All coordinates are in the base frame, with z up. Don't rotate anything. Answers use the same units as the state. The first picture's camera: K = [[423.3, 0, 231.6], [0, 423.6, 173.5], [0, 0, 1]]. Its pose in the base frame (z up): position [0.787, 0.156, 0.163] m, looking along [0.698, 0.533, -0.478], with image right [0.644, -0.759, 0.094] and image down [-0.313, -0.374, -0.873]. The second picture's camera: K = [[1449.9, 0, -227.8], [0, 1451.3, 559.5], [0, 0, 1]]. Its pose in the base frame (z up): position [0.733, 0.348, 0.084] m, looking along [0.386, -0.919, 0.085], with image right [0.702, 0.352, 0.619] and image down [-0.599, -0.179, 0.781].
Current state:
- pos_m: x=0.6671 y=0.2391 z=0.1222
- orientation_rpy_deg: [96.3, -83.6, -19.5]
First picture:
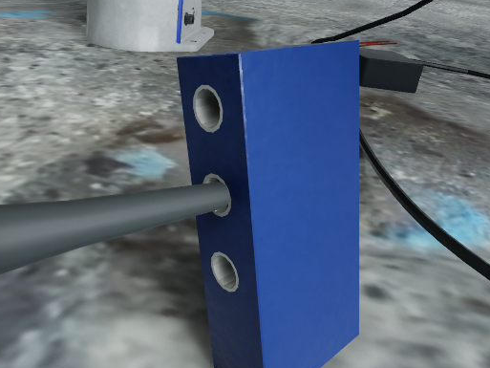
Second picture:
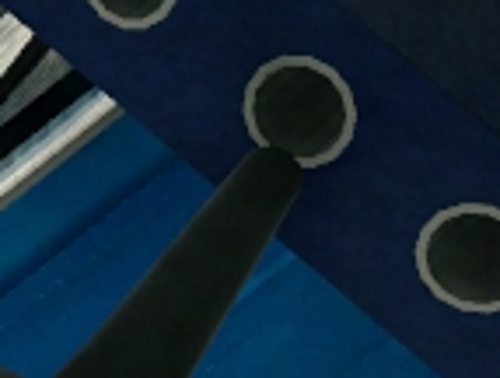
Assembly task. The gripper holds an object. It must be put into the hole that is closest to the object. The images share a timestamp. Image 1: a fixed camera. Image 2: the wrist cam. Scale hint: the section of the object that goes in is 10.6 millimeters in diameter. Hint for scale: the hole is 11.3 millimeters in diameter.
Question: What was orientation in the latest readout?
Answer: [96.3, -83.6, -19.5]
